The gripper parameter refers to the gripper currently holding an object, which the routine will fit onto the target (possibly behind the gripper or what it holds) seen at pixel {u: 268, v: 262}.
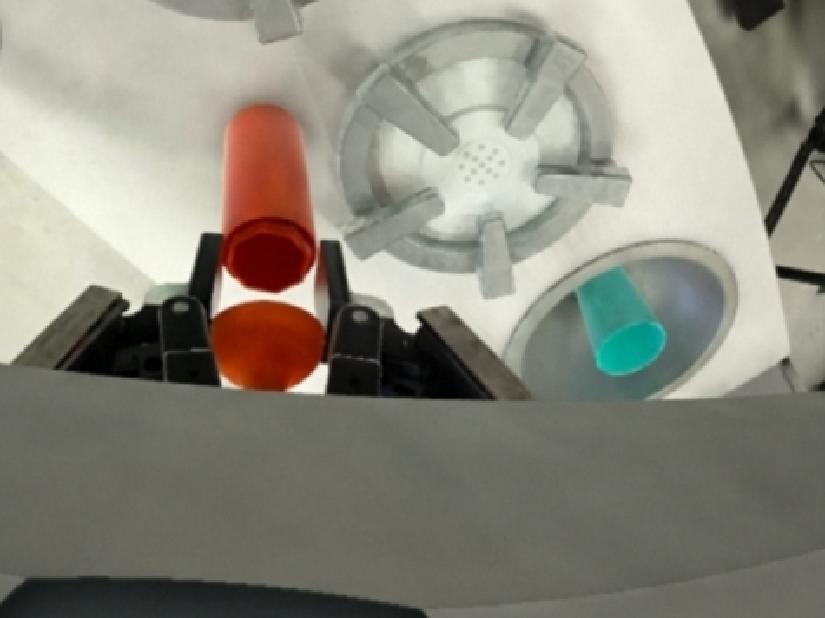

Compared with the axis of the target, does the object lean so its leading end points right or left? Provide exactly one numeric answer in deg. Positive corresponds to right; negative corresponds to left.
0

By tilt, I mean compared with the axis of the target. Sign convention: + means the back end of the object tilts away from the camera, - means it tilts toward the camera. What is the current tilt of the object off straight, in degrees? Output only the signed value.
+4

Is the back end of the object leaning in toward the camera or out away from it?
away

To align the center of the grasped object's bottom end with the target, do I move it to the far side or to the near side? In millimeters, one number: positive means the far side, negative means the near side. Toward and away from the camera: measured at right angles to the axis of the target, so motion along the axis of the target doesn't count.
+6

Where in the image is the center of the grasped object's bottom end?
[265, 339]

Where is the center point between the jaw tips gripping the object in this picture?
[269, 260]

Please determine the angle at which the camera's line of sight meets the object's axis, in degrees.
51 deg

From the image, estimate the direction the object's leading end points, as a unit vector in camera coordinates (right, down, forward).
[0.03, -0.66, 0.75]

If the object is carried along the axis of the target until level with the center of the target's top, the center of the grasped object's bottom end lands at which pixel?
[271, 248]

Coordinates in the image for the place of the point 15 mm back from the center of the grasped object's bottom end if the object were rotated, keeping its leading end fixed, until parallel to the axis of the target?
[263, 378]
